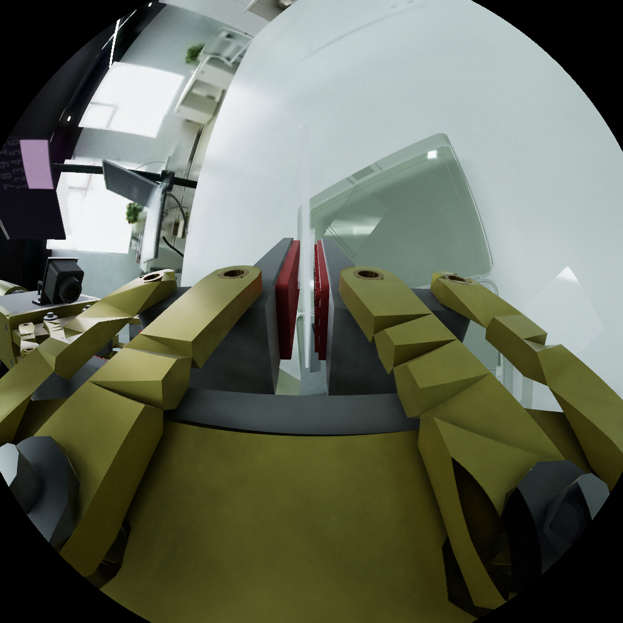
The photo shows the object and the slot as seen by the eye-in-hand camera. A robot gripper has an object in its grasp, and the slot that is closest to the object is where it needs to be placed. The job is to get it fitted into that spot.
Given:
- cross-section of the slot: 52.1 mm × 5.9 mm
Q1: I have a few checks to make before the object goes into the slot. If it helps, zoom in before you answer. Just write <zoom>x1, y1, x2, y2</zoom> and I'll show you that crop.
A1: <zoom>100, 50, 480, 430</zoom>
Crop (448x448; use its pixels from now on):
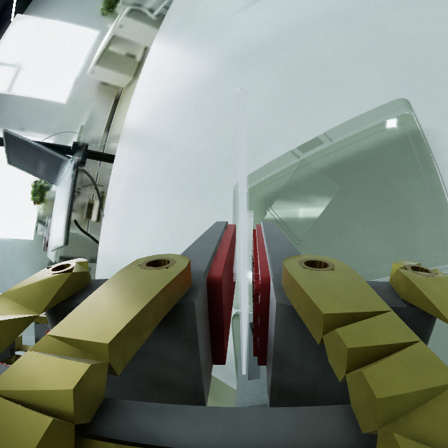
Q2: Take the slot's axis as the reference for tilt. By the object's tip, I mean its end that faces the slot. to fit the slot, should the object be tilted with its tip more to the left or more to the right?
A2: right
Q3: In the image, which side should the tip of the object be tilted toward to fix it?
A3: Right
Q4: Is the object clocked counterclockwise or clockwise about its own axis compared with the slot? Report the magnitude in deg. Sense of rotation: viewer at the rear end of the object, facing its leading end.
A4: 3° clockwise
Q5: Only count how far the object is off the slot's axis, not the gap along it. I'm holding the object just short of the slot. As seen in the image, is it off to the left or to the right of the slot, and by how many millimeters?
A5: To the left, 2.8 mm
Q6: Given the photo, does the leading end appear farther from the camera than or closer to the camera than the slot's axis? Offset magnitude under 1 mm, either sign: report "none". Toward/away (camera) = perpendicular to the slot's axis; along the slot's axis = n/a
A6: Closer
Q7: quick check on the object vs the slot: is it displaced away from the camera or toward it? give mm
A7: toward the camera, 2.3 mm
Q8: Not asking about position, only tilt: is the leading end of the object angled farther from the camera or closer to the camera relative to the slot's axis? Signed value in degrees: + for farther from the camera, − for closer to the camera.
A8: +17
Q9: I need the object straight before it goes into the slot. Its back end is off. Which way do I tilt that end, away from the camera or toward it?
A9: Away from the camera.
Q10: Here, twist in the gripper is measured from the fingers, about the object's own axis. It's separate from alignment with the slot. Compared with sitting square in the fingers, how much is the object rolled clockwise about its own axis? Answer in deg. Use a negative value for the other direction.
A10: +1
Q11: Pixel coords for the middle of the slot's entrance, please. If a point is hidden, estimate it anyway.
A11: (254, 346)
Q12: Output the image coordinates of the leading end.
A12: (246, 336)
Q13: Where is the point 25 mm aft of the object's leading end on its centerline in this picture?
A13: (245, 299)
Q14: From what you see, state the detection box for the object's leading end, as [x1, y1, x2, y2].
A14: [242, 305, 249, 375]
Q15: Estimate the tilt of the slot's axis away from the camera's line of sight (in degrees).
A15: 55
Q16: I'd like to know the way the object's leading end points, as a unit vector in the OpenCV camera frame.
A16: [0.00, 0.73, 0.68]
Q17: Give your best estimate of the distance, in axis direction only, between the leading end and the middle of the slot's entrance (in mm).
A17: 8.9
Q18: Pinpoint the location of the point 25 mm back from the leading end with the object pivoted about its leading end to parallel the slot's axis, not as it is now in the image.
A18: (234, 293)
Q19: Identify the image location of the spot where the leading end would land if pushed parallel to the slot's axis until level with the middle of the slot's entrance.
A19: (249, 350)
